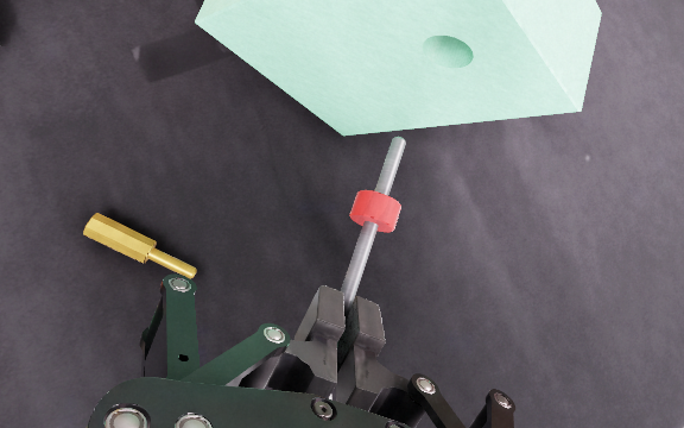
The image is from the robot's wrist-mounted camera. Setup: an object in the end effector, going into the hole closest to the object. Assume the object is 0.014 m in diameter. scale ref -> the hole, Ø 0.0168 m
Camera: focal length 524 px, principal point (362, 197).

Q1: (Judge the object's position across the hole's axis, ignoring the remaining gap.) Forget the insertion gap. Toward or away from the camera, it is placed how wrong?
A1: Too far away from the camera
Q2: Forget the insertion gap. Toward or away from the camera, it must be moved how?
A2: Toward the camera
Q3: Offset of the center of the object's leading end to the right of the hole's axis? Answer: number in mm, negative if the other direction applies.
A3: -6
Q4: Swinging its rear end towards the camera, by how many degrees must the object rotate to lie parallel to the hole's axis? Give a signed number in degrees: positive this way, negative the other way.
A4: 0.8
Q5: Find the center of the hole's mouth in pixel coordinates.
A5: (447, 52)
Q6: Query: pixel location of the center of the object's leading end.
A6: (400, 138)
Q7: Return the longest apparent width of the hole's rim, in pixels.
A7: 52
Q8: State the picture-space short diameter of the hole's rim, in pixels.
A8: 31
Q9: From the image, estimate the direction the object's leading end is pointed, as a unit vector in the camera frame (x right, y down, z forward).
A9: [0.32, -0.91, 0.28]
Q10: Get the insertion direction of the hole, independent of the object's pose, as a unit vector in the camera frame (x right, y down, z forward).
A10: [0.30, -0.91, 0.29]
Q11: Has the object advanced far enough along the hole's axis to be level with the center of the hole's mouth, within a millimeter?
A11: no
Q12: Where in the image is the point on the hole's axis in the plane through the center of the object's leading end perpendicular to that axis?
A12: (420, 138)
